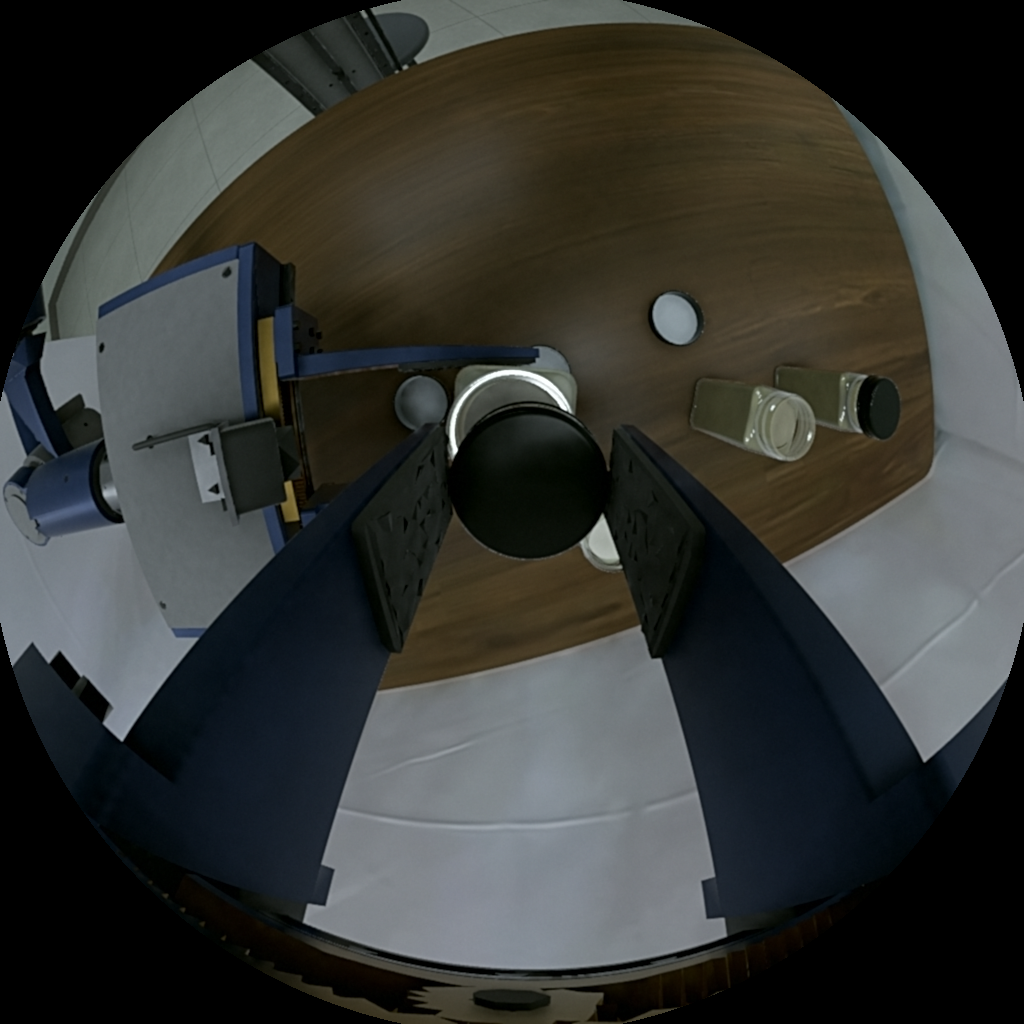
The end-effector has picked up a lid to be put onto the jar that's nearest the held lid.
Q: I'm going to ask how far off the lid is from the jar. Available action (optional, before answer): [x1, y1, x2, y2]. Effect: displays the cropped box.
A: [320, 330, 620, 630]
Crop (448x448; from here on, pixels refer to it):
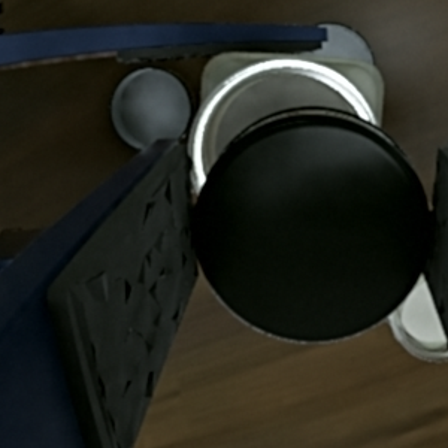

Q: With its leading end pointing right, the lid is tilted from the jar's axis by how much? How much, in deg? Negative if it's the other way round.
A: 0

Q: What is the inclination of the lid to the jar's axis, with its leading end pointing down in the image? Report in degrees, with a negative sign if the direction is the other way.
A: 1

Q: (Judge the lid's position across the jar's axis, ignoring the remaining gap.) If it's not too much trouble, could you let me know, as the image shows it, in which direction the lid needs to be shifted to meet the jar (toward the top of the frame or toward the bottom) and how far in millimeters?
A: Toward the top of the frame, 10.4 mm

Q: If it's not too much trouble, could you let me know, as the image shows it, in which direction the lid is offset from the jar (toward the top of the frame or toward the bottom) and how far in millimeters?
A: Toward the bottom of the frame, 10.4 mm

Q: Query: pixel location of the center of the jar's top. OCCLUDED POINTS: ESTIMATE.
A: [283, 159]

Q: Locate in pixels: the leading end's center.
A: [312, 217]

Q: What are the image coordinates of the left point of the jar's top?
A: [188, 160]

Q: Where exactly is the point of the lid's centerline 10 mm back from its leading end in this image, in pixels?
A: [312, 232]

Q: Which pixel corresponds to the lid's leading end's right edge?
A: [423, 220]

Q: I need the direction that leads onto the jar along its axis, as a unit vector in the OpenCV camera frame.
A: [0.05, -0.36, 0.93]

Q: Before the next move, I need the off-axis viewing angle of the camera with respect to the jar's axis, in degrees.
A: 10°

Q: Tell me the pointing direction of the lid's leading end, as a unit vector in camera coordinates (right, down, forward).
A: [0.06, -0.35, 0.94]

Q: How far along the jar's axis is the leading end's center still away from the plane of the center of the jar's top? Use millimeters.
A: Can't tell exactly from nearly end-on: probably 0 to 11 mm. A look from the side would settle it.

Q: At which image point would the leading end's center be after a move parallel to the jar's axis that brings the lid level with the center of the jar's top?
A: [312, 213]
